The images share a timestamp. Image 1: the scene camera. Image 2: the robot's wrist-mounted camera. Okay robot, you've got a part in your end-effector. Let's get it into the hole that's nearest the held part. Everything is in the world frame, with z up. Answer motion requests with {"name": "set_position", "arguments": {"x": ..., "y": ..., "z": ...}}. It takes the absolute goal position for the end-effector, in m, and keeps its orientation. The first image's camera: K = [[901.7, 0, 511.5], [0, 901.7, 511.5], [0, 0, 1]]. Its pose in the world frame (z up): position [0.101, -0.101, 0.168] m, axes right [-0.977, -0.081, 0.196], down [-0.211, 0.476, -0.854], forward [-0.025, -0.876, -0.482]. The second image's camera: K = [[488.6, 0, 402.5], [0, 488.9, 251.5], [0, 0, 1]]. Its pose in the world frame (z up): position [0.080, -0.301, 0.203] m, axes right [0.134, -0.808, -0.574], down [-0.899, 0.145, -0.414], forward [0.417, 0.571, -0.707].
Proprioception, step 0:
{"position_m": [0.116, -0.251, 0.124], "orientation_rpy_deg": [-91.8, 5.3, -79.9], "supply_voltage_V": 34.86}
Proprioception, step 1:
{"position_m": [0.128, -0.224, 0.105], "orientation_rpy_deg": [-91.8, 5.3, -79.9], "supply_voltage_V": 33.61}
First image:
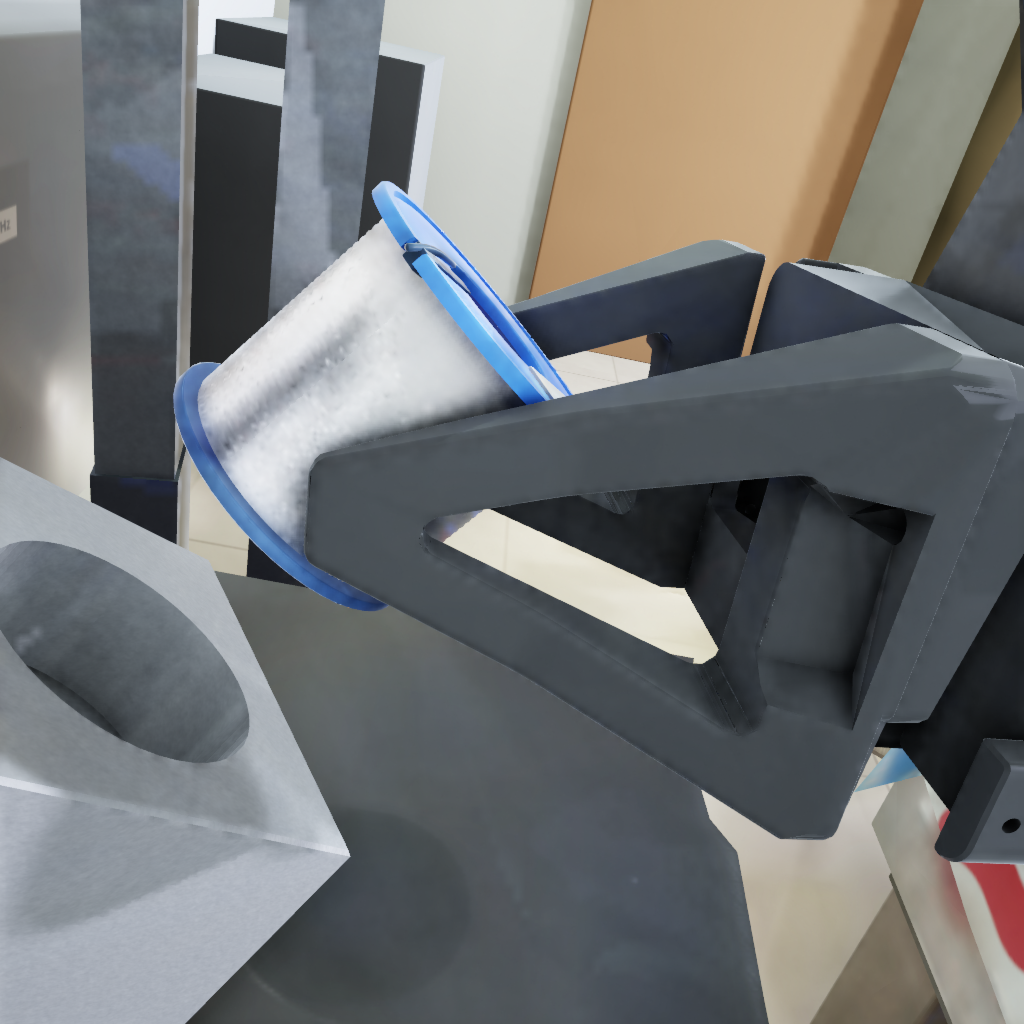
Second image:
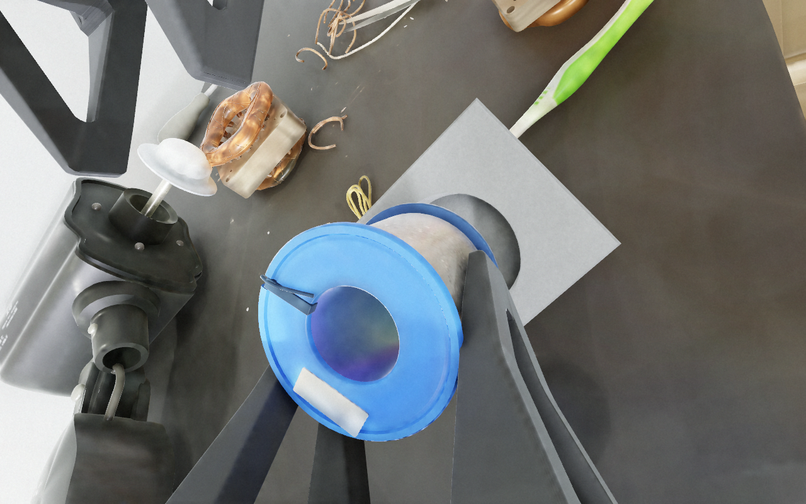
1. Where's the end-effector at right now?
[0.128, -0.224, 0.105]

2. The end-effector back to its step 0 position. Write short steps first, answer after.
Now at [0.128, -0.224, 0.105]
Move by [-0.012, -0.027, 0.019]
x: 0.128 - 0.012 = 0.116
y: -0.224 - 0.027 = -0.251
z: 0.105 + 0.019 = 0.124
So: {"name": "set_position", "arguments": {"x": 0.116, "y": -0.251, "z": 0.124}}

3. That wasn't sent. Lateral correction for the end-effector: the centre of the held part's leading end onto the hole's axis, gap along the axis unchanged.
{"name": "set_position", "arguments": {"x": 0.130, "y": -0.227, "z": 0.105}}

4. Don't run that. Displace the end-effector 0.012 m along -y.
{"name": "set_position", "arguments": {"x": 0.128, "y": -0.236, "z": 0.105}}

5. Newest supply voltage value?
33.61 V
